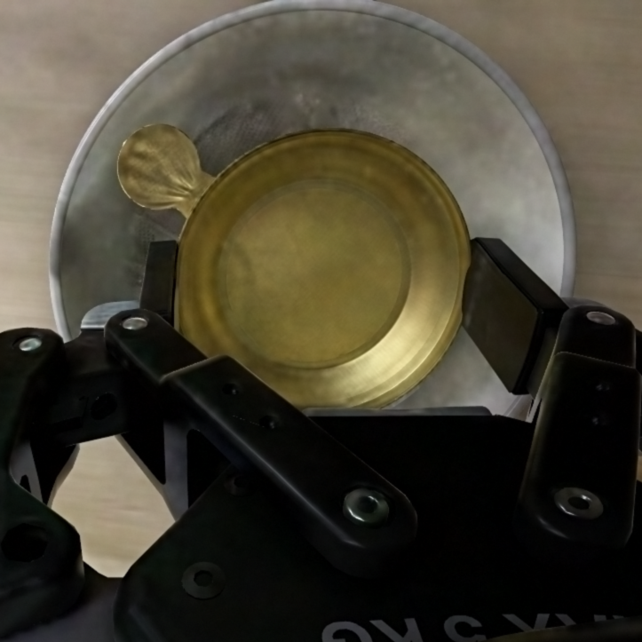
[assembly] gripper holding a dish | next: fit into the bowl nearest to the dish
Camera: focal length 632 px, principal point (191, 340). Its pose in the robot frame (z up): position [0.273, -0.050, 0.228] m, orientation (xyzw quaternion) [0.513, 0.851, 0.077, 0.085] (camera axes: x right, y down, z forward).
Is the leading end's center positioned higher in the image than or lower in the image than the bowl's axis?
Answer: Higher
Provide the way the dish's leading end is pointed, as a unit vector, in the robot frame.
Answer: [-0.03, -0.09, -0.99]
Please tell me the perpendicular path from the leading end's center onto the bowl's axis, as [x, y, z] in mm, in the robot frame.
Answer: [2.0, -0.3, 0.0]
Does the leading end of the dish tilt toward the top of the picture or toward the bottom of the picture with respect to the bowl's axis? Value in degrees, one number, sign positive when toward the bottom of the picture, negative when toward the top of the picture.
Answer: -4
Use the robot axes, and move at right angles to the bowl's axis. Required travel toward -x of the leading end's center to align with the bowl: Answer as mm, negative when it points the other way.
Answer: -2.0
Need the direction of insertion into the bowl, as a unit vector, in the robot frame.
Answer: [0.00, 0.00, -1.00]
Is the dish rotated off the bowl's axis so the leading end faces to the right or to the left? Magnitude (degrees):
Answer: 4 deg left
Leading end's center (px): (313, 278)
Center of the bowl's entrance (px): (306, 281)
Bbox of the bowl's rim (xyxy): [59, 8, 565, 506]
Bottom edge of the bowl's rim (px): (297, 511)
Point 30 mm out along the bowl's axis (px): (320, 297)
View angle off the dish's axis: 16 deg
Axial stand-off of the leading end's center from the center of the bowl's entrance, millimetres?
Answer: Unclear when looking along the axis: probably 3 to 22 mm. A look from the side would help.
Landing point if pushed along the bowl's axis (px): (310, 275)
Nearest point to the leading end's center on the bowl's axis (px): (308, 283)
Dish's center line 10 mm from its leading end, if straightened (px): (318, 282)
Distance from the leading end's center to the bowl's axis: 2.0 mm
